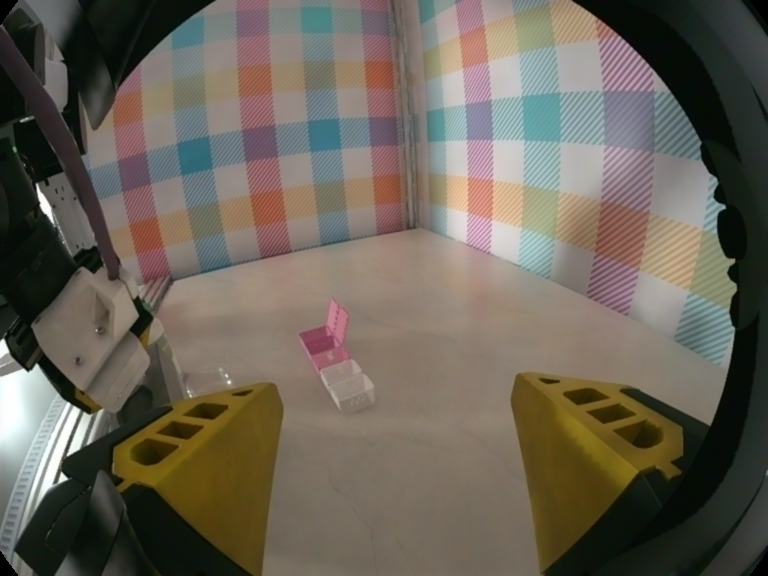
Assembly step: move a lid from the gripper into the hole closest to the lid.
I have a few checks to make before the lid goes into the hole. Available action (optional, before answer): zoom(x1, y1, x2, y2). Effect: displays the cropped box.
zoom(80, 330, 210, 460)
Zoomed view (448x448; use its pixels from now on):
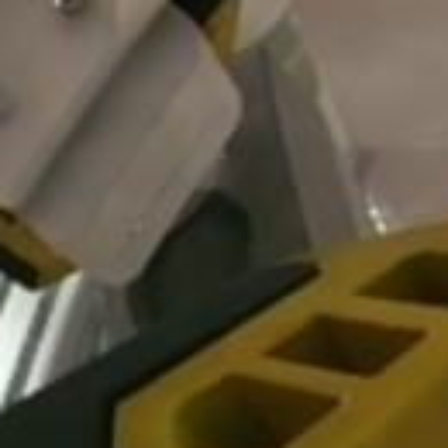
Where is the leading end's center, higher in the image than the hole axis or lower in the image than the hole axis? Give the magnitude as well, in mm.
Higher, 15.9 mm
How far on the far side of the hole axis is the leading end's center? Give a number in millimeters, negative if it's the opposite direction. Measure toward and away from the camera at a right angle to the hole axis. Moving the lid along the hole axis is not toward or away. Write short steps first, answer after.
Leading end at (168, 170), hole at (185, 264)
Gap along the axis ≈ 3.1 mm
Pushed straight in, it lands at (175, 176)
Its miss has a component of 56.8 px to the far side
Scale that way ≈ 2.41 px/mm
Offset = 56.8 / 2.41 = 23.6 mm
Final answer: +23.6
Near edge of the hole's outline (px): (230, 302)
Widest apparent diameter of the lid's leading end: 145 px
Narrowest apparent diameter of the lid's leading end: 87 px
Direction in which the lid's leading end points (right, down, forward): [0.09, 0.73, 0.68]
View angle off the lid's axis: 55 degrees
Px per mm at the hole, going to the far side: 2.6
